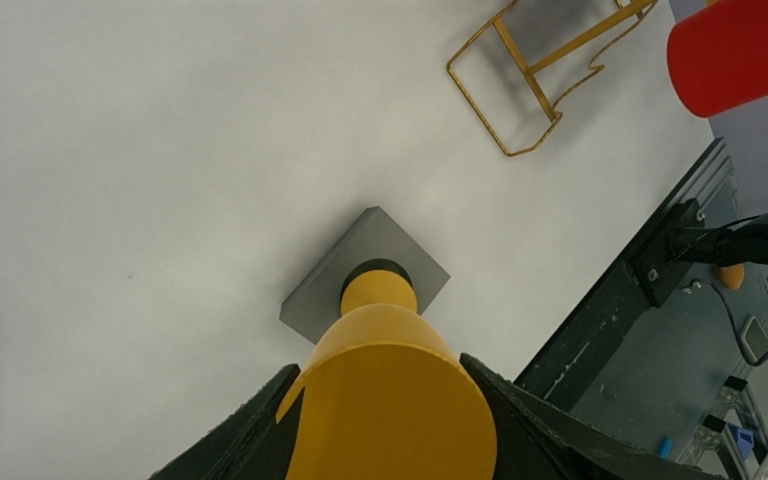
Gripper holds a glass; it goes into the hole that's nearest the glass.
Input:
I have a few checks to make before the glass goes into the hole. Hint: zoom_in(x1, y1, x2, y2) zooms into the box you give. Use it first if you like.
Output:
zoom_in(330, 90, 720, 480)
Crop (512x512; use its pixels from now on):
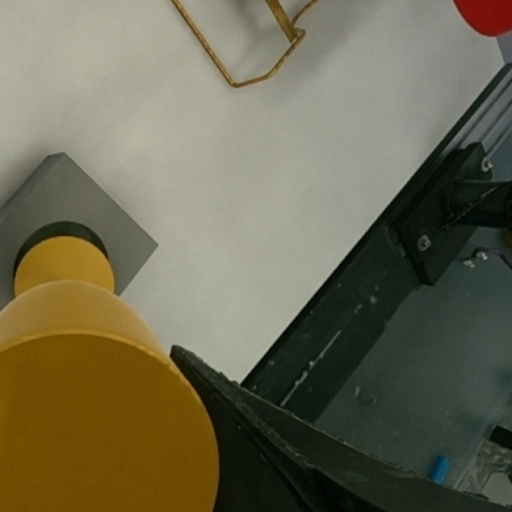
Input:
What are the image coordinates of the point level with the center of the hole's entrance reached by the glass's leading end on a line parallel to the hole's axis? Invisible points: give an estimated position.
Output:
[59, 279]
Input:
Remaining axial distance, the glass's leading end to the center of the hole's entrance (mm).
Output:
Can't tell exactly at this size: roughly 0 to 27 mm. A closer look would help.
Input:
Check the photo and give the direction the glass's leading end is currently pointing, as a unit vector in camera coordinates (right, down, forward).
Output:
[-0.03, -0.06, 1.00]
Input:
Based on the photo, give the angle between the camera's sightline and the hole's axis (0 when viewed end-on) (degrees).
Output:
23°
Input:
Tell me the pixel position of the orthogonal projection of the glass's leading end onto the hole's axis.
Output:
[68, 275]
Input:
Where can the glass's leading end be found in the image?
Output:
[64, 285]
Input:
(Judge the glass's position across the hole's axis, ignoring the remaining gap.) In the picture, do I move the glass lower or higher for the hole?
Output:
Move it higher in the picture.
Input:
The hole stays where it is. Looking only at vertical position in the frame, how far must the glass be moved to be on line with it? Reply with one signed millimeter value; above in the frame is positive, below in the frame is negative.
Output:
+7.0 mm
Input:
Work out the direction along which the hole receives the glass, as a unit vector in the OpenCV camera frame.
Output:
[-0.32, -0.06, 0.95]
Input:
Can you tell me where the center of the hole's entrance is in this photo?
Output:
[63, 270]
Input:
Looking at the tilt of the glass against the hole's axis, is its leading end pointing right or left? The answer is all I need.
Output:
right
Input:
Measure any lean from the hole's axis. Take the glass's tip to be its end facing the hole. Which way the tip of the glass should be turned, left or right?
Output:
It should be turned to the left.
